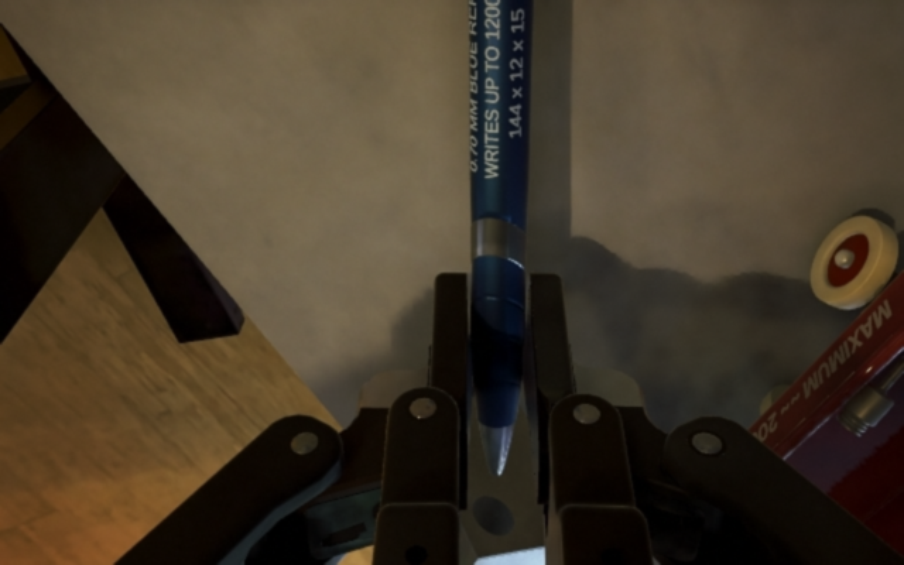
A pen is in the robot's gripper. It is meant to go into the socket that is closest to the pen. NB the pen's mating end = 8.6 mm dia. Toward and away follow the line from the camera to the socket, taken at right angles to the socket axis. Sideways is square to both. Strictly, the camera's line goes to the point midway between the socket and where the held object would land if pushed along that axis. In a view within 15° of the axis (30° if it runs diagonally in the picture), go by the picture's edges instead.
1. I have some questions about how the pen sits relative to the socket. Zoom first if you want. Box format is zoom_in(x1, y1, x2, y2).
zoom_in(390, 340, 610, 560)
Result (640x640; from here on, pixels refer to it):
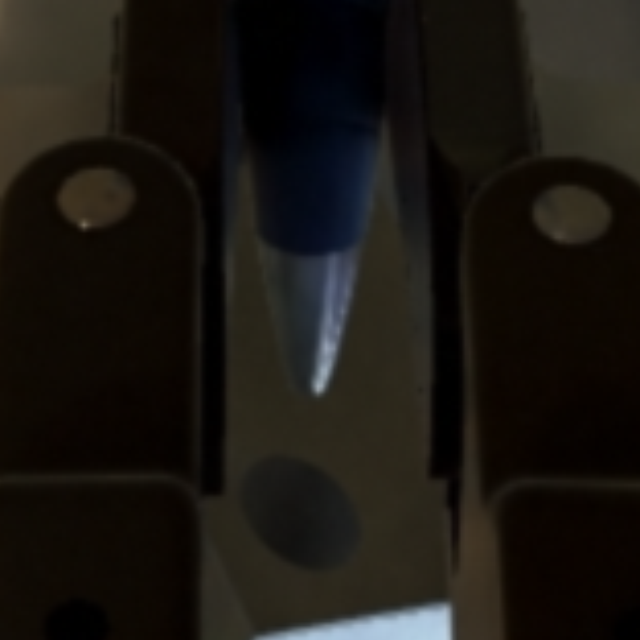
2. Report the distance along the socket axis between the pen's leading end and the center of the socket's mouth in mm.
7.8 mm
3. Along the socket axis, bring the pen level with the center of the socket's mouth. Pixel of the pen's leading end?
(264, 448)
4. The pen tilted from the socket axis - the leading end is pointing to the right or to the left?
right
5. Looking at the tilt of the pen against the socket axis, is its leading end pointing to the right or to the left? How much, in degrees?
26° right
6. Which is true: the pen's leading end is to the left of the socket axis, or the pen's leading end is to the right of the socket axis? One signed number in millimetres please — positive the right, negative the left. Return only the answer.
-5.1
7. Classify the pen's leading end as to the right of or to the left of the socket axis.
left
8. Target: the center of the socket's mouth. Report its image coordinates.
(300, 512)
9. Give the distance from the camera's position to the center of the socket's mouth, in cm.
19.9 cm
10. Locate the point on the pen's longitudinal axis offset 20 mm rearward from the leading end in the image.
(310, 166)
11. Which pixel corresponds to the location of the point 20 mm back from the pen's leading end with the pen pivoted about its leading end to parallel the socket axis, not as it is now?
(430, 213)
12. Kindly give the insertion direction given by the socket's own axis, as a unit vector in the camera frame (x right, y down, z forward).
[-0.41, 0.73, 0.54]
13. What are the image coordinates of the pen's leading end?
(308, 386)
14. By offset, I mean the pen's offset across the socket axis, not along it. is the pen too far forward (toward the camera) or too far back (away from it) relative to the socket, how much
too far back, 3.1 mm
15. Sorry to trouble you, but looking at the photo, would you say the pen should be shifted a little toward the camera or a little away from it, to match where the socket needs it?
toward
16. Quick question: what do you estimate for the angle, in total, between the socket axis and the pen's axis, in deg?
27
